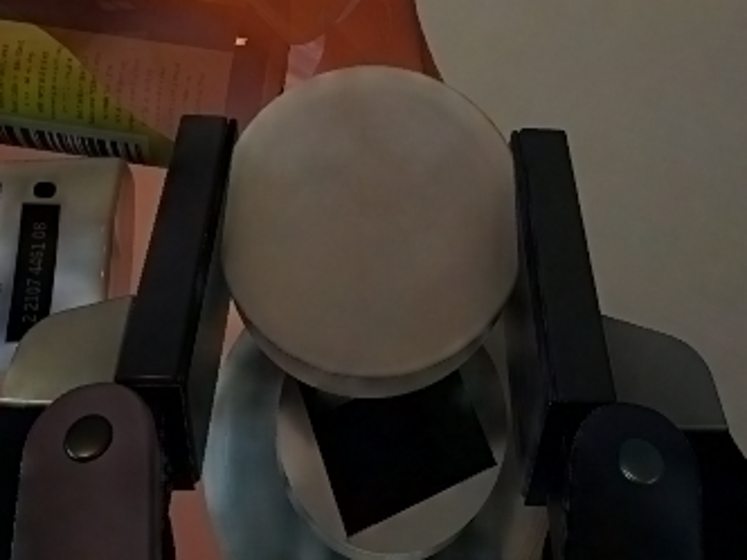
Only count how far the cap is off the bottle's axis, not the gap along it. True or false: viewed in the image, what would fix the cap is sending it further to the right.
True
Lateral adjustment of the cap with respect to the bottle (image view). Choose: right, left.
Right
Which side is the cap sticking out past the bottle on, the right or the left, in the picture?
left
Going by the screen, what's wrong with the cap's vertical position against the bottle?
It's high
